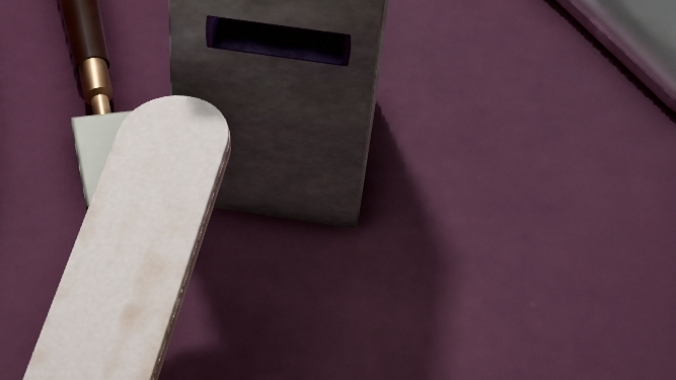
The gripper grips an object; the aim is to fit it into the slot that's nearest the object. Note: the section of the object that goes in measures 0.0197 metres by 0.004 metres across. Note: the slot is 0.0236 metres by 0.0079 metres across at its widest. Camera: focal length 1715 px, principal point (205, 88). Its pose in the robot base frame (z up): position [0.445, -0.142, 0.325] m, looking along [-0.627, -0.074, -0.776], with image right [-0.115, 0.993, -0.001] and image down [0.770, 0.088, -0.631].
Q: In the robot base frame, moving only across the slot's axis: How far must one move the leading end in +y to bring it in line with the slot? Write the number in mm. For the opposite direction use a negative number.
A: +13.8

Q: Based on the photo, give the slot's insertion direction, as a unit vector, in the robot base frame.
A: [-1.00, 0.06, 0.00]

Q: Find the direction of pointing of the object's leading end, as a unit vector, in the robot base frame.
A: [-0.99, 0.14, -0.03]

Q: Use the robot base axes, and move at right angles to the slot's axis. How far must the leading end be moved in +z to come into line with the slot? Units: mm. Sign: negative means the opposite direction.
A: +6.0

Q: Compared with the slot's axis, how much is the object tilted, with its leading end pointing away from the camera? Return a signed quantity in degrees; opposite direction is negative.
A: +1

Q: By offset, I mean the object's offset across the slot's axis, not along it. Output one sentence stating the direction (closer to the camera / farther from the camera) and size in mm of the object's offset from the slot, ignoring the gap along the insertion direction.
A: The object is 7.7 mm farther from the camera.

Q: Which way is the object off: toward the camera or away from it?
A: Away from the camera, 7.7 mm.

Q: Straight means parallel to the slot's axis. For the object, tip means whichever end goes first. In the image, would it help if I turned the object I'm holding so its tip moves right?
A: No

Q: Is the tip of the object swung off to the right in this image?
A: Yes.

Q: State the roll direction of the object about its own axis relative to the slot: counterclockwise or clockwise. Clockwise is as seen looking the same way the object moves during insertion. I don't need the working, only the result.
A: counterclockwise
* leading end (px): (188, 102)
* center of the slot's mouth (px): (277, 41)
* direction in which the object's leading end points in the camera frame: [0.25, -0.73, 0.64]
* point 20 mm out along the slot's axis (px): (259, 129)
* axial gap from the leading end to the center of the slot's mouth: 11.6 mm
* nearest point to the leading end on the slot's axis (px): (267, 91)
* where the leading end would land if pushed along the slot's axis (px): (199, 52)
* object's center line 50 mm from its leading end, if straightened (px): (129, 348)
